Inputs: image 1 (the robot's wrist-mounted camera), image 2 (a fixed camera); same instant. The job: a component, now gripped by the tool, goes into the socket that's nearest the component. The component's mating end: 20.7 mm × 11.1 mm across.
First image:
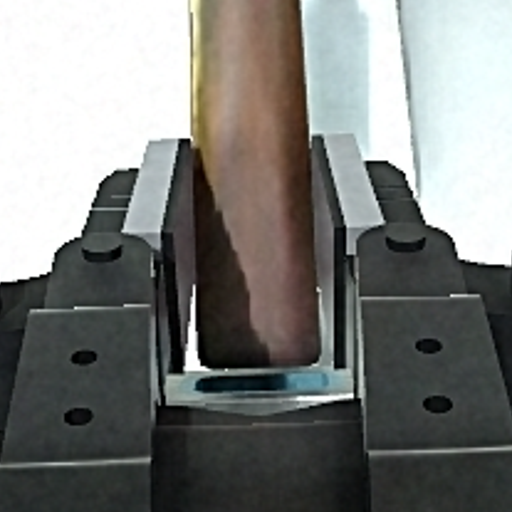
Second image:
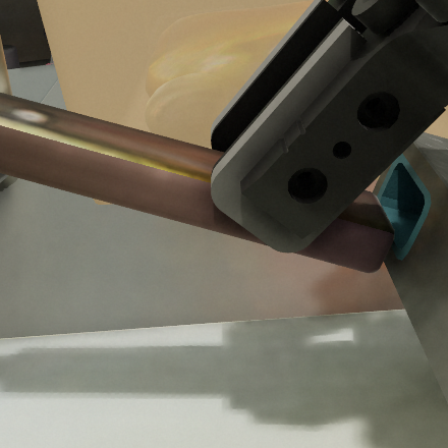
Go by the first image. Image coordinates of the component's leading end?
[260, 365]
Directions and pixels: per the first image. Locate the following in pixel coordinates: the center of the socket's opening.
[261, 382]
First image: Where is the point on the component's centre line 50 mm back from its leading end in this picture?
[248, 69]
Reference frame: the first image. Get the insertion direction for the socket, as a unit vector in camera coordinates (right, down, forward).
[0.04, 0.99, -0.14]
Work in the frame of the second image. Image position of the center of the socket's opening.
[400, 204]
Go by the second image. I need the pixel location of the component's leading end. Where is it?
[379, 233]
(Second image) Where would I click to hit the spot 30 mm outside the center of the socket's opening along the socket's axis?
[259, 166]
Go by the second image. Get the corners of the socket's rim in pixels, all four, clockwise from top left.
[399, 158], [427, 201], [400, 254], [376, 206]
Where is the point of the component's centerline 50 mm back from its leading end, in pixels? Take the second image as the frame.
[147, 170]
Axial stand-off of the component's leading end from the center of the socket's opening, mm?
1.4 mm
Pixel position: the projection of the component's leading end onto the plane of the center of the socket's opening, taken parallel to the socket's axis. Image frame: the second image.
[385, 235]
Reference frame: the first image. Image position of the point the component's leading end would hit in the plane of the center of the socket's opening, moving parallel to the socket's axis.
[260, 373]
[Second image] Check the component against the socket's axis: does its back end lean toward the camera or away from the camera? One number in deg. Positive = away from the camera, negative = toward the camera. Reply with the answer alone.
0.1
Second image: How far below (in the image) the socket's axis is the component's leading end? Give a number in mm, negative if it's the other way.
6.9
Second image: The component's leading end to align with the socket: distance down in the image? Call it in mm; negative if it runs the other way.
-6.9
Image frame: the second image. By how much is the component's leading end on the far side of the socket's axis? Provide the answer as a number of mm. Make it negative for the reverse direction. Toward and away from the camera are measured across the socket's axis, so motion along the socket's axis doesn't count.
2.5
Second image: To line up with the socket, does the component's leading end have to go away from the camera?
No
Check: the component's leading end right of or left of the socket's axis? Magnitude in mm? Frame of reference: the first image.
Left, 0.1 mm
